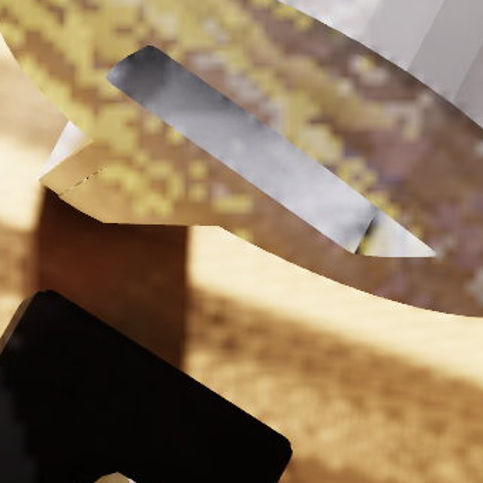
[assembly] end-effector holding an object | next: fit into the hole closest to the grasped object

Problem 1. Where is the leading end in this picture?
(158, 368)
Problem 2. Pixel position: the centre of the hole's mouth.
(269, 164)
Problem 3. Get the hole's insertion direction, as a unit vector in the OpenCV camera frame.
[0.47, -0.88, -0.01]
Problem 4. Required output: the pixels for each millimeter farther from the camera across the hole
2.5
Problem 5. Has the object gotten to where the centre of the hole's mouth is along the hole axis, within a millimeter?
No
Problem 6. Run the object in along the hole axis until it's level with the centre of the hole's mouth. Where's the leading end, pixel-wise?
(249, 196)
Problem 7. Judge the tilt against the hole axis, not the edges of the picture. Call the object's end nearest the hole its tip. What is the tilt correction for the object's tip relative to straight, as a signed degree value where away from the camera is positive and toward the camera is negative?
-4°
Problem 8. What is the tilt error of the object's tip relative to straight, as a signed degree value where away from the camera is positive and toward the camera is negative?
+4°
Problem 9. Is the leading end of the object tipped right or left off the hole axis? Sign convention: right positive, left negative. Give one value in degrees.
1
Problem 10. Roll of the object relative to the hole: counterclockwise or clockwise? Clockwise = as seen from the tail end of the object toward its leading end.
Counterclockwise
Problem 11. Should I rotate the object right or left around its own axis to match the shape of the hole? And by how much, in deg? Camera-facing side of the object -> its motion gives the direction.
Right, 6°
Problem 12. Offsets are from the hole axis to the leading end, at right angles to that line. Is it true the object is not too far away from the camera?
No
